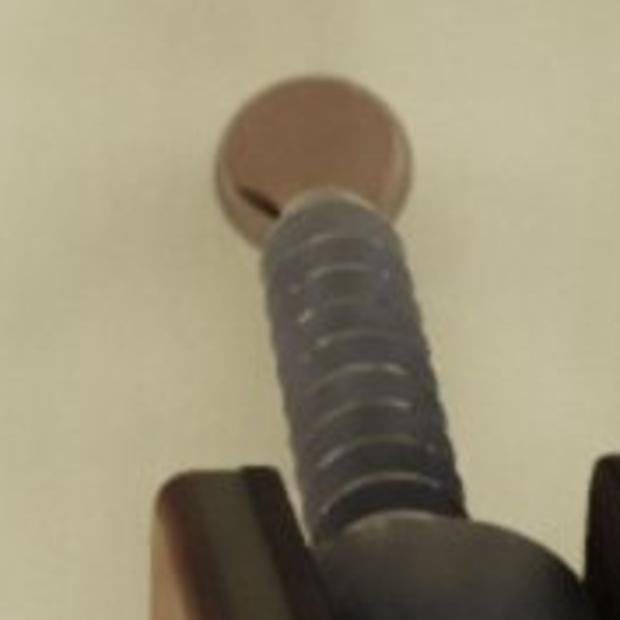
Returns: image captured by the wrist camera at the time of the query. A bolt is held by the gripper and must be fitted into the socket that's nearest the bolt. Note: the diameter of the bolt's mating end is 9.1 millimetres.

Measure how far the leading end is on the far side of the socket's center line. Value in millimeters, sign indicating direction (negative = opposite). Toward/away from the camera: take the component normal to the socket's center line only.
+0.3
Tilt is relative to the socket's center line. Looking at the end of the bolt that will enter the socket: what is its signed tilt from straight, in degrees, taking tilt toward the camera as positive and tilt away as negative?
17°
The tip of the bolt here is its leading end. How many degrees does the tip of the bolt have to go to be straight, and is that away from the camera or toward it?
17°, away from the camera
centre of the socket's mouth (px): [313, 171]
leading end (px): [323, 223]
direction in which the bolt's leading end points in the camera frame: [0.00, -0.58, 0.82]
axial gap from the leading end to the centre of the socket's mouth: 11.3 mm
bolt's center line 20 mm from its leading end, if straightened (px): [346, 322]
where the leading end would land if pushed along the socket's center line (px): [312, 175]
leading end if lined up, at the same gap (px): [324, 219]
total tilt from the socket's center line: 17 degrees
